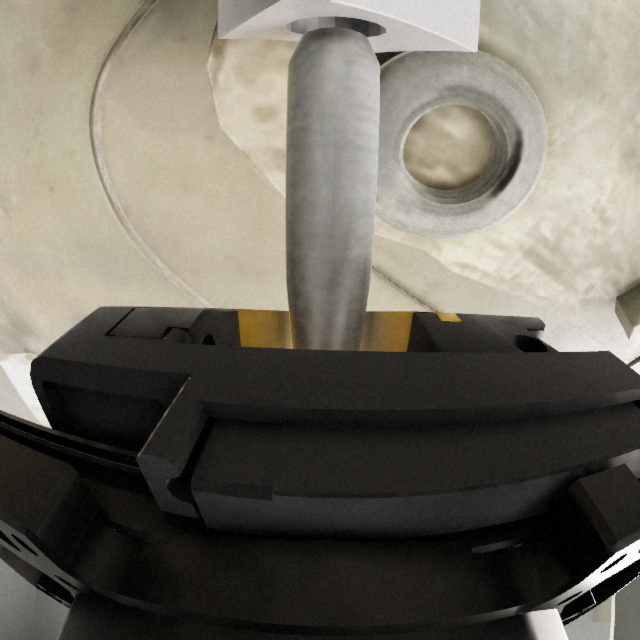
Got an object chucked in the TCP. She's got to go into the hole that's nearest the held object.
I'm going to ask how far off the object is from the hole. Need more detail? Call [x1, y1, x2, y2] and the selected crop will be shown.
[150, 0, 510, 360]
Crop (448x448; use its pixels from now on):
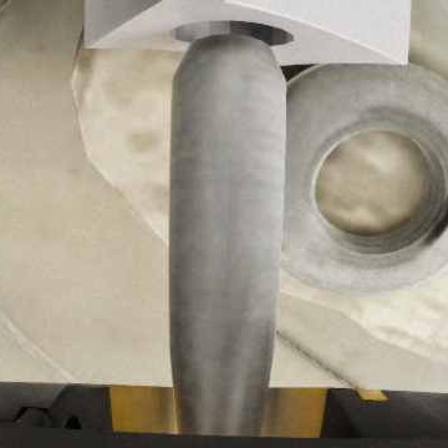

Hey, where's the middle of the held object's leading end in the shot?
(229, 51)

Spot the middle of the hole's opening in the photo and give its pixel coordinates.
(231, 35)

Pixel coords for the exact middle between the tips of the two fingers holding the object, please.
(218, 413)

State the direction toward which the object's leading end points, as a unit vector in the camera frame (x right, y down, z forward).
[0.02, -0.91, -0.42]

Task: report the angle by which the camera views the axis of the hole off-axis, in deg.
76°

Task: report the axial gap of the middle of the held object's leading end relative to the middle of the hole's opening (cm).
0.4 cm

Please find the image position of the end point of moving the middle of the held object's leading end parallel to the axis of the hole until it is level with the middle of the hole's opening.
(230, 35)

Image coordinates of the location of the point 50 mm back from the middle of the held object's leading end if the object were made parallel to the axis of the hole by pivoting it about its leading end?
(222, 258)

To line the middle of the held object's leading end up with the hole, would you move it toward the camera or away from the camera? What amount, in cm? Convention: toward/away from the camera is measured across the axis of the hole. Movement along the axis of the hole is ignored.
0.0 cm

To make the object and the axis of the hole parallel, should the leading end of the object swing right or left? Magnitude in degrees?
right, 1°

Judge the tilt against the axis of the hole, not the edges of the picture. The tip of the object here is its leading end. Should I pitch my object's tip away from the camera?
No.

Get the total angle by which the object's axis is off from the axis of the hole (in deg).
14°
